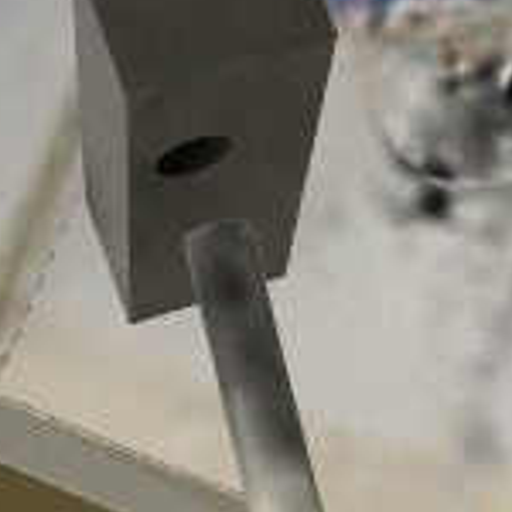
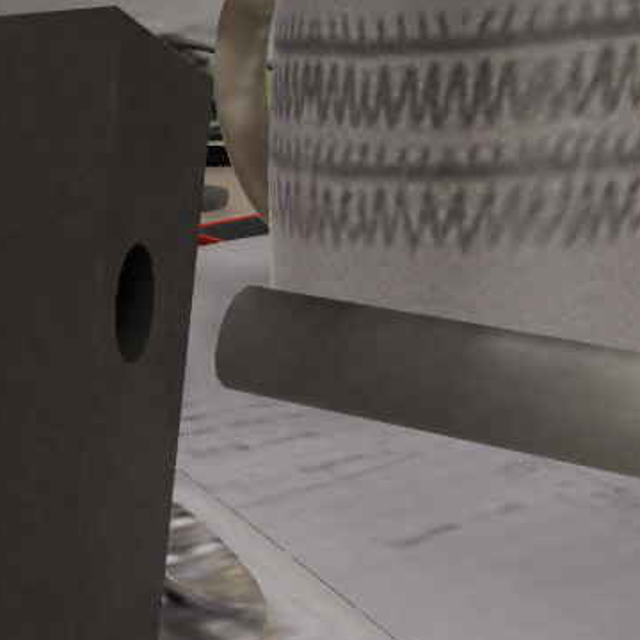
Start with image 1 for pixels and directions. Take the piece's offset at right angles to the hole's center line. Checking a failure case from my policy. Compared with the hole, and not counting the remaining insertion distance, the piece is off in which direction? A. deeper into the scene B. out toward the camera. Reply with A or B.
A
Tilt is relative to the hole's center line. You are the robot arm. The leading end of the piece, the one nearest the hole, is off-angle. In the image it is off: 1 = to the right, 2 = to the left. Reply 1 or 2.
1
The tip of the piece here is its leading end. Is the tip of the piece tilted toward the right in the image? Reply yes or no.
yes
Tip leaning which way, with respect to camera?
Toward the camera.
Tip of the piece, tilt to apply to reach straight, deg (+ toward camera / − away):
-7°
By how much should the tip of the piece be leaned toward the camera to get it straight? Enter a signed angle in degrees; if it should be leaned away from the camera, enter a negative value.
-7°
